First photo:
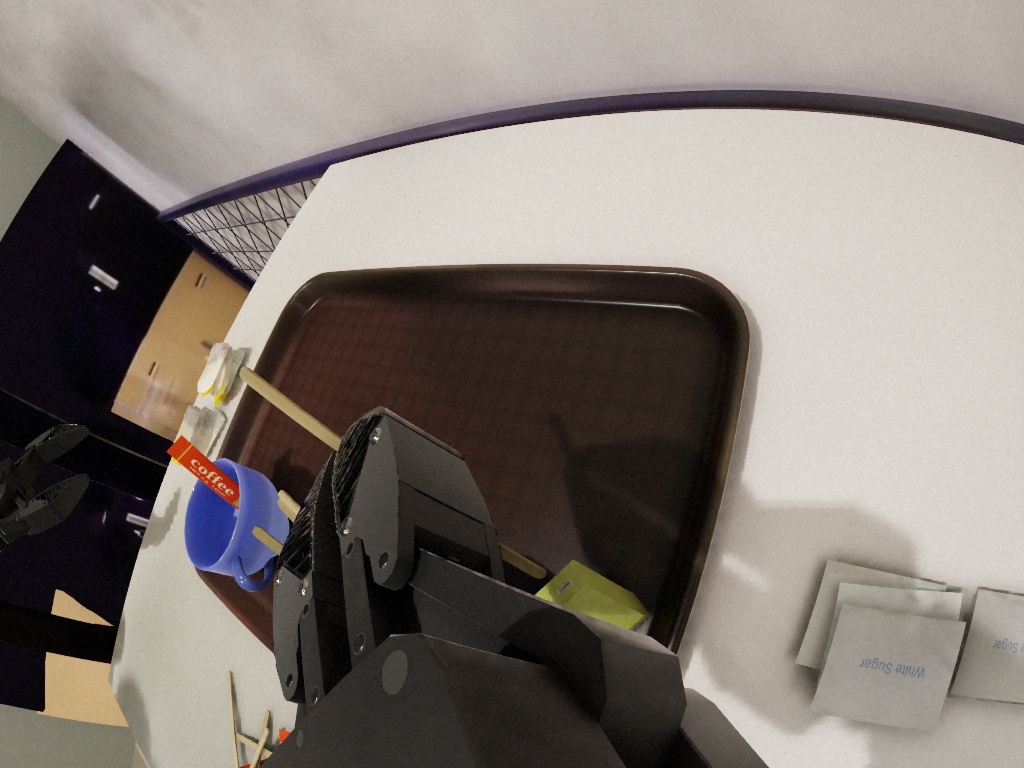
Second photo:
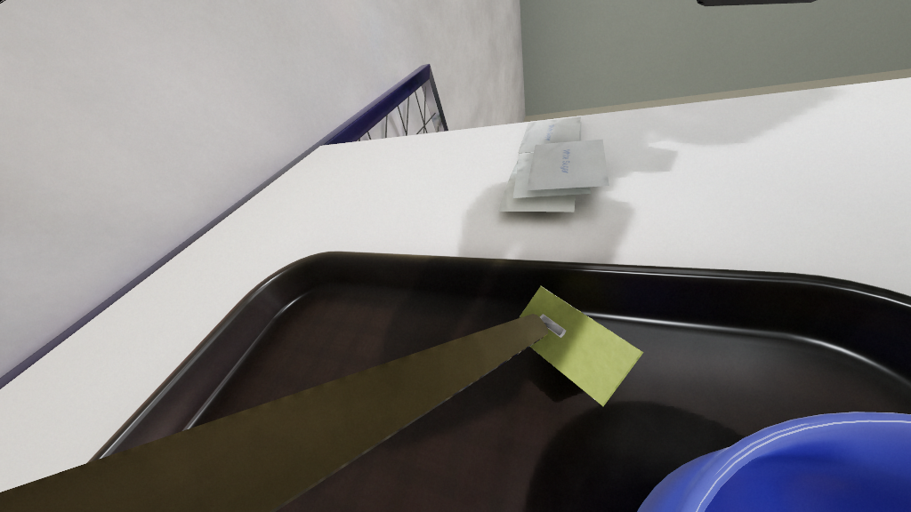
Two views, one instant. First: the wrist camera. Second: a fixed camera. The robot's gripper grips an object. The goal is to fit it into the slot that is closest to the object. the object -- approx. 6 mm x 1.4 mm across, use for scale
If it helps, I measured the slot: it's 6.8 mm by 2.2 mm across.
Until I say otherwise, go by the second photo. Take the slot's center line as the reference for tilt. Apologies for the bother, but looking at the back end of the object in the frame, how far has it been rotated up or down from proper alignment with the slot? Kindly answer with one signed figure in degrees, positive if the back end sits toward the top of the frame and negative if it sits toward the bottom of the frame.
-10°

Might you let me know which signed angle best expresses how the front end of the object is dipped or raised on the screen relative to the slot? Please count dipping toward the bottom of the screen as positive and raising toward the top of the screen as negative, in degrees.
-10°

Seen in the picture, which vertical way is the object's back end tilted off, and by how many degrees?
Down, 10°

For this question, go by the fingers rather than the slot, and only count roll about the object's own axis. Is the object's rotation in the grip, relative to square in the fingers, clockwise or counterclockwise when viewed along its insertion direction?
Clockwise

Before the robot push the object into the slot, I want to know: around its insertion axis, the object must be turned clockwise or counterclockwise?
Counterclockwise

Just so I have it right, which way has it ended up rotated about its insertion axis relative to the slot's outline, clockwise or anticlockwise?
Clockwise

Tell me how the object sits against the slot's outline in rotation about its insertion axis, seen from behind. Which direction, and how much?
Clockwise, 19 degrees

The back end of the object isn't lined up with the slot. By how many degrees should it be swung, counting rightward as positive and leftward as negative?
+4°

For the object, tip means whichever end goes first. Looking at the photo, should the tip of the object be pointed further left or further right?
It should be pointed further left.

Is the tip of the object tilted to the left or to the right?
The tip is tilted to the right.
